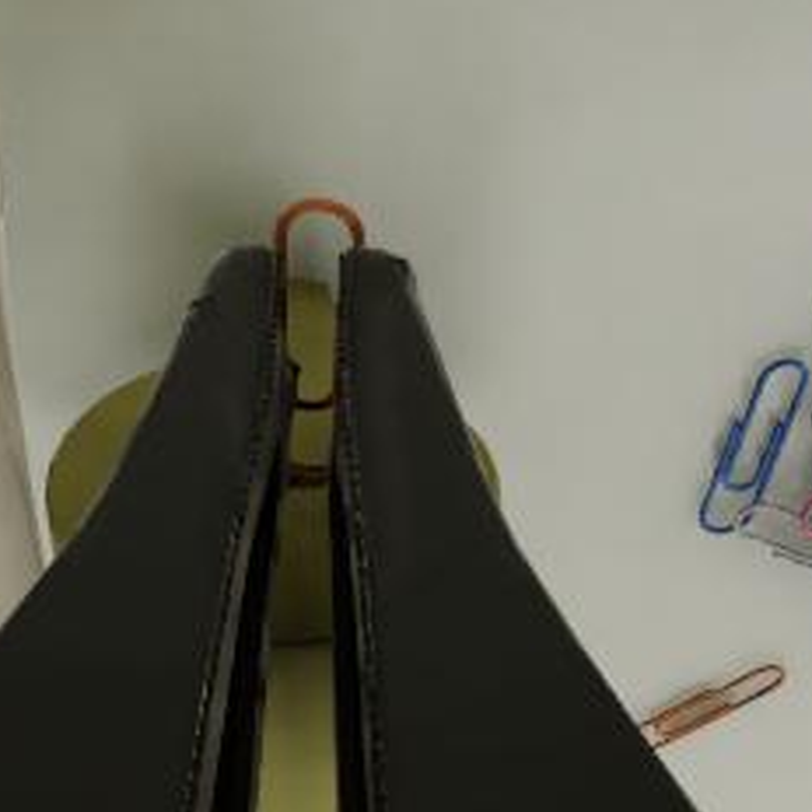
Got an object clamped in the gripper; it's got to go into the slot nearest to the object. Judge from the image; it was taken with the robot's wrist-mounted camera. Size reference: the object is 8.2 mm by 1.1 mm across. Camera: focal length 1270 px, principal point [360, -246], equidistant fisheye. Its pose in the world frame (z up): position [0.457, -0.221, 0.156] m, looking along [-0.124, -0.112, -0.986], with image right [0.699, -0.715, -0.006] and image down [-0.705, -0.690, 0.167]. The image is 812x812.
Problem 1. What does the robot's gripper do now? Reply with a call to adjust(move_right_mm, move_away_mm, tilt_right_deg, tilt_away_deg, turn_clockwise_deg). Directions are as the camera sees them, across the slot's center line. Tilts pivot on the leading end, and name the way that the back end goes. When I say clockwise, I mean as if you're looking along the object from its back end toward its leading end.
adjust(-3.1, 5.0, 0, 6, -2)
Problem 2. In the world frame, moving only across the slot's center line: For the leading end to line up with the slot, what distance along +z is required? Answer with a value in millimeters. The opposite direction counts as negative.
-4.8
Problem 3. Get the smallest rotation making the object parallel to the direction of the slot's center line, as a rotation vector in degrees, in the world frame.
[-4, 5, 0]
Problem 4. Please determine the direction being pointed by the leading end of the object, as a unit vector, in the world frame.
[-0.74, -0.67, -0.11]
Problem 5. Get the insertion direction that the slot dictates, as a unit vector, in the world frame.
[-0.74, -0.68, 0.00]
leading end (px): [307, 472]
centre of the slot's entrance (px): [273, 477]
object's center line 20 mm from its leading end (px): [310, 310]
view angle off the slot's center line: 48°
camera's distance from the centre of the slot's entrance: 12.5 cm
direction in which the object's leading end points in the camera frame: [-0.04, 0.96, 0.28]
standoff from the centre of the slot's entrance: 5.3 mm
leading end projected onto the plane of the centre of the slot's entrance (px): [307, 513]
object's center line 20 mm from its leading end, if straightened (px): [310, 293]
